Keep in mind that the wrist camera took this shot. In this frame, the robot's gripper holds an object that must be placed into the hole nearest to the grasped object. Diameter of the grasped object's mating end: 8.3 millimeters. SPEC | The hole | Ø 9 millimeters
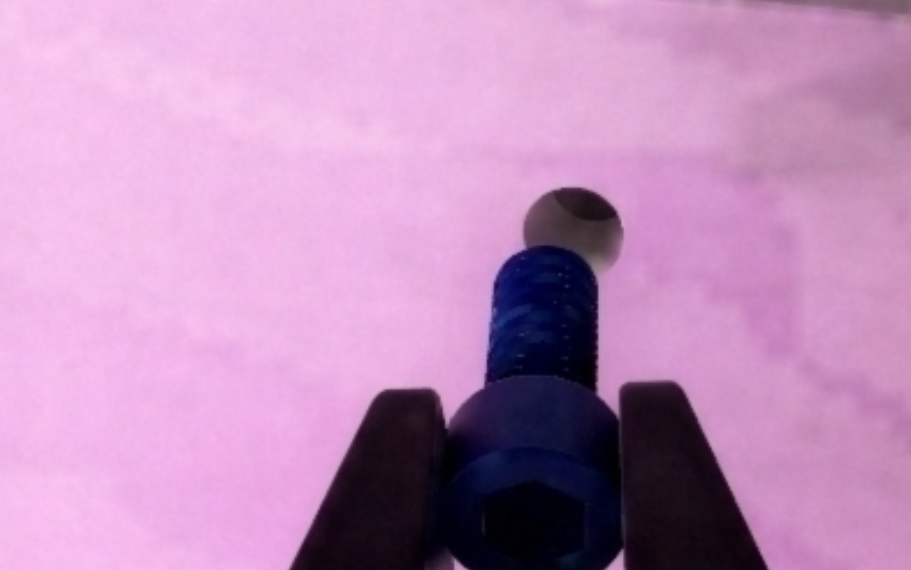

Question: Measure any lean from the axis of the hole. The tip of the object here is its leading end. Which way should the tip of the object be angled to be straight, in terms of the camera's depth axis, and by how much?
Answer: Away from the camera, 5°
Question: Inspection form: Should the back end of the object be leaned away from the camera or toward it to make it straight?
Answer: The back end should be leaned 5° toward the camera.
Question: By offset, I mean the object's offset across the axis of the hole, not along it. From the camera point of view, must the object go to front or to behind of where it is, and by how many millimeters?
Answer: To behind, 3 mm
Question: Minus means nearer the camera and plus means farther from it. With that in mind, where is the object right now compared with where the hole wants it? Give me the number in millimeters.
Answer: -3 mm
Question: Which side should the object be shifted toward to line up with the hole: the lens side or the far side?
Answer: the far side
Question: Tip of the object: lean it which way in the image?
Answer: Right
